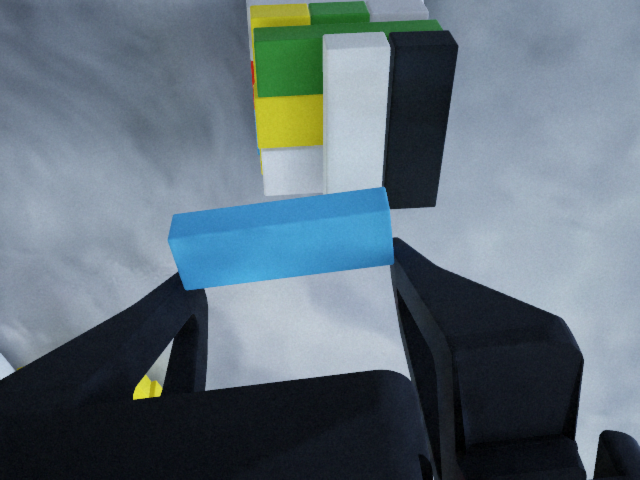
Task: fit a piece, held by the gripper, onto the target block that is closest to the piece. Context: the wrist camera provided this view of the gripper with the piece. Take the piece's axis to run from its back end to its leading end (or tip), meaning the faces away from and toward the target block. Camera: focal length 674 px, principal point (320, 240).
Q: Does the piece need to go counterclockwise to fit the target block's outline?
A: No
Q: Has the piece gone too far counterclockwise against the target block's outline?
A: Yes
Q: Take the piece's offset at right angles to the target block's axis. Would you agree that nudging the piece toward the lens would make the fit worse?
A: No
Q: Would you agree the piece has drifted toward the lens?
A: No
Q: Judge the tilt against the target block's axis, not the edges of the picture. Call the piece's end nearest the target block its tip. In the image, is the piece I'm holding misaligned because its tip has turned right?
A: Yes
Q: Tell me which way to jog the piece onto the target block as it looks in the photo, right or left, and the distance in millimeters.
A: Right, 4.4 millimeters
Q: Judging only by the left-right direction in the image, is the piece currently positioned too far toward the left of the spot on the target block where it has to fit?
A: Yes
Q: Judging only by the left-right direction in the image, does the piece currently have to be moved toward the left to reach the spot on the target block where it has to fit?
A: No
